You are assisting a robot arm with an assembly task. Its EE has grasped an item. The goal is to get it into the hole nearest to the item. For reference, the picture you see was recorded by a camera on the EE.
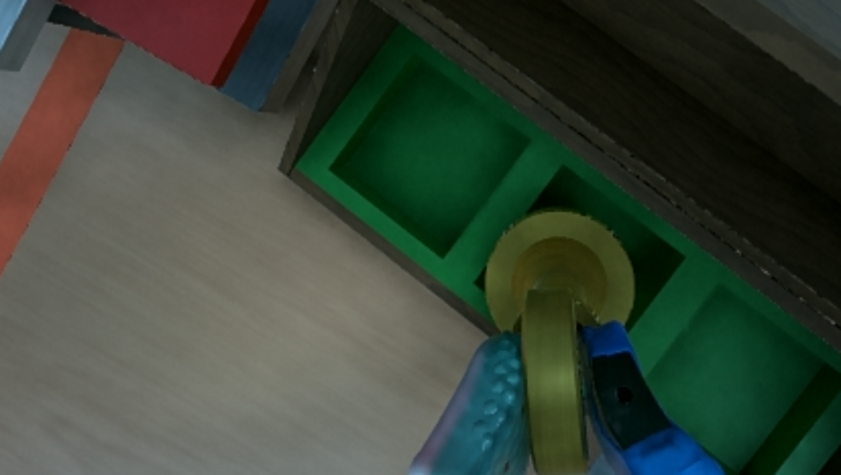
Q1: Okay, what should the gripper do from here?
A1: Shift the item 5.4 mm right and 1.4 mm towards the camera. Then slide it straight in.
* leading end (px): (559, 279)
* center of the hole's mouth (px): (578, 270)
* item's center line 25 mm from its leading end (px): (558, 309)
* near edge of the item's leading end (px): (556, 206)
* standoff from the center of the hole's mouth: 3.7 mm
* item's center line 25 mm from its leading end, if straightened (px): (558, 311)
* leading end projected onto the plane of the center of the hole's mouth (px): (559, 275)
